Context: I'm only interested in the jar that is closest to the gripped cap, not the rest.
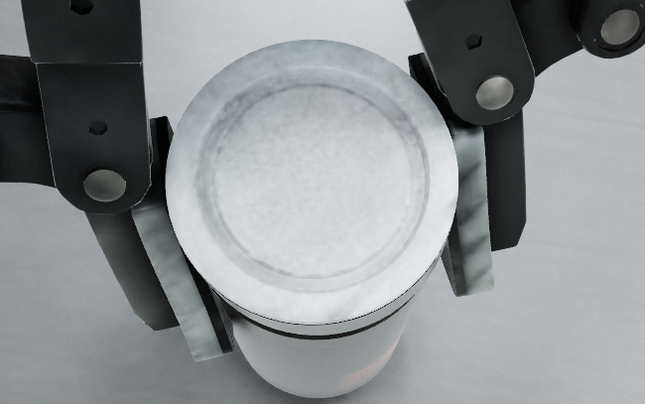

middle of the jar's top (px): (316,213)
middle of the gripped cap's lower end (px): (317,200)
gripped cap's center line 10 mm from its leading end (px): (314,183)
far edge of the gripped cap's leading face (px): (314,72)
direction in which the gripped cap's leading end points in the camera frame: [-0.06, 0.17, 0.98]
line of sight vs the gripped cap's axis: 14°
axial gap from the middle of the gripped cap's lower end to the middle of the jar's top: 8.2 mm
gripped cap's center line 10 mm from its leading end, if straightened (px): (317,180)
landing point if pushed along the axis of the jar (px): (318,215)
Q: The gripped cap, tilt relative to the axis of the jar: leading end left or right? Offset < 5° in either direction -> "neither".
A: neither
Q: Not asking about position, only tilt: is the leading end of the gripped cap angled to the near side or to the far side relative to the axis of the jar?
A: far side
